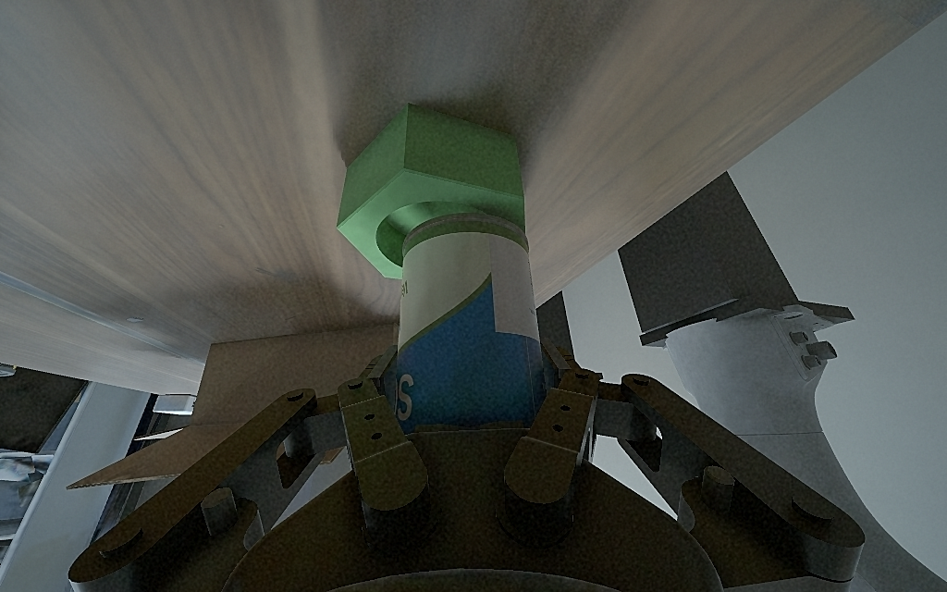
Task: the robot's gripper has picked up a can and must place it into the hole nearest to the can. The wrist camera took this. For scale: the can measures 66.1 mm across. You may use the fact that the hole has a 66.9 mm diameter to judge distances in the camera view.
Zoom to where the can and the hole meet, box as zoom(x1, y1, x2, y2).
zoom(230, 110, 650, 530)
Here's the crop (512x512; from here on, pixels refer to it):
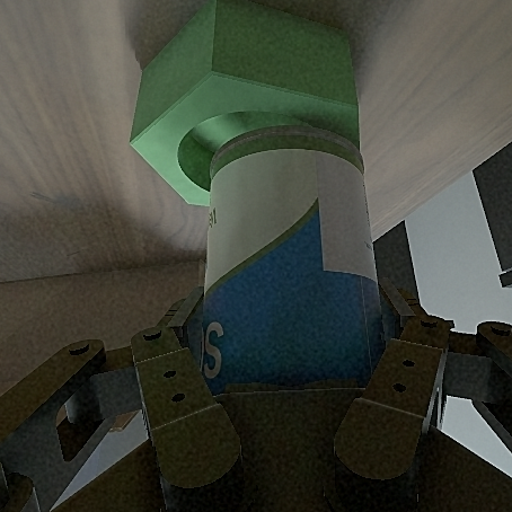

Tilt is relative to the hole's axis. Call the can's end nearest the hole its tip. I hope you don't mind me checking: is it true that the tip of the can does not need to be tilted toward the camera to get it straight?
Yes

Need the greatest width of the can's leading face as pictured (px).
153 px

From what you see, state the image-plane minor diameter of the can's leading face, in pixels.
82 px

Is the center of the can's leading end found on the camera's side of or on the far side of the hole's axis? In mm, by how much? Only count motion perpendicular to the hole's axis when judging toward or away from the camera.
Far side, 1 mm

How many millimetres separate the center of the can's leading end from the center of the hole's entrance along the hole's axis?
4 mm

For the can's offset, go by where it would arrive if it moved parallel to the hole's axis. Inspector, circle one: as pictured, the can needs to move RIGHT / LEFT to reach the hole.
Left

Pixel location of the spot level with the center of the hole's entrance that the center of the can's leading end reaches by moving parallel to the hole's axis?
[287, 166]

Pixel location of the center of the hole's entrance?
[257, 165]

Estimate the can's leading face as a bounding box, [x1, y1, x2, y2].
[210, 124, 363, 206]

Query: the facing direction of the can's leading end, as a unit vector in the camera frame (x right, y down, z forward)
[-0.04, -0.92, 0.38]

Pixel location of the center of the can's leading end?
[287, 173]
